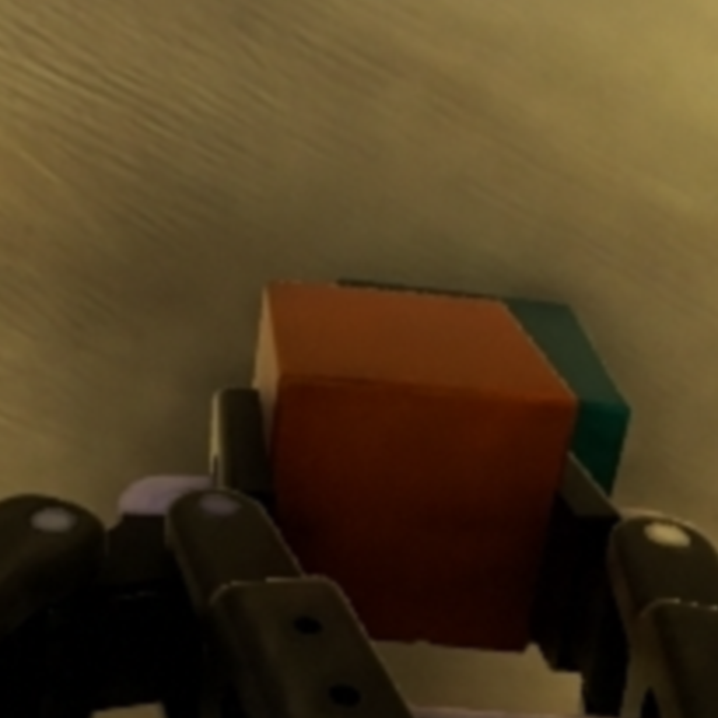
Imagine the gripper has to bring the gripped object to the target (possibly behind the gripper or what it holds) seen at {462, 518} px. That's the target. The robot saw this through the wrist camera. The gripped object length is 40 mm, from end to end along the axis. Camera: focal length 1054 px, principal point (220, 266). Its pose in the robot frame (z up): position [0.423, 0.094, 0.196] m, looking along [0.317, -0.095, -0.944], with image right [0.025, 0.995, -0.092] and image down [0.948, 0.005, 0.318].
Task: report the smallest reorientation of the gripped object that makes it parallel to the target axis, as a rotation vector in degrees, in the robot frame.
[5, 2, 0]
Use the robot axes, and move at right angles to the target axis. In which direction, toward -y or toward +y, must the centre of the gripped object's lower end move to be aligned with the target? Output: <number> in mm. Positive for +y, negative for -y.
17.2
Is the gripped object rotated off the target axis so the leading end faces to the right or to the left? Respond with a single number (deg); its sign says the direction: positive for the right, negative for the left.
-5
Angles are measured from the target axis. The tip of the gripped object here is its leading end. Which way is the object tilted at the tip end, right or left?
Left
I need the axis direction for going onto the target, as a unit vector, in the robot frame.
[0.00, 0.00, -1.00]
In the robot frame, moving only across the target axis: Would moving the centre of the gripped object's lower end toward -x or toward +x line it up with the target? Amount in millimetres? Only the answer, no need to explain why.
25.6 mm +x
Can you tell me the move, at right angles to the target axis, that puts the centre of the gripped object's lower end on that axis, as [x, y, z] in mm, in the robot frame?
[25.6, 17.2, 0.0]
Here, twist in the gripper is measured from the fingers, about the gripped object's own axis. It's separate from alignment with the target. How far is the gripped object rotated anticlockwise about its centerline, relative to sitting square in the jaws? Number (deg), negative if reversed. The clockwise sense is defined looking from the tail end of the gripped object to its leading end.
-1
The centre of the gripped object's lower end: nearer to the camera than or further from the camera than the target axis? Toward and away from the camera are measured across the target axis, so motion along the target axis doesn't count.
Nearer
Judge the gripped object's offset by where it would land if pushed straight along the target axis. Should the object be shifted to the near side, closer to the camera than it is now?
No
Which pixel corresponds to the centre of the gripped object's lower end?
(368, 397)
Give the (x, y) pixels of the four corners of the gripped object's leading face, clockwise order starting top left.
(264, 277), (503, 299), (464, 509), (240, 490)
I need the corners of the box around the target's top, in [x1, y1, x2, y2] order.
[305, 372, 635, 653]
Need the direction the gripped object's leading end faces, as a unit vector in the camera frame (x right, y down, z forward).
[0.00, -0.29, 0.96]
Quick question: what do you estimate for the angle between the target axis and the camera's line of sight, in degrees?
32
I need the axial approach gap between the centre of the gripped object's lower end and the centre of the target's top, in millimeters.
4.7
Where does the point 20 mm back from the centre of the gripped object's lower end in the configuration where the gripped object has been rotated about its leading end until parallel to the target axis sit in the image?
(373, 455)
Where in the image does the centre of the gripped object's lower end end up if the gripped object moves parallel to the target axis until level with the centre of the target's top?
(367, 385)
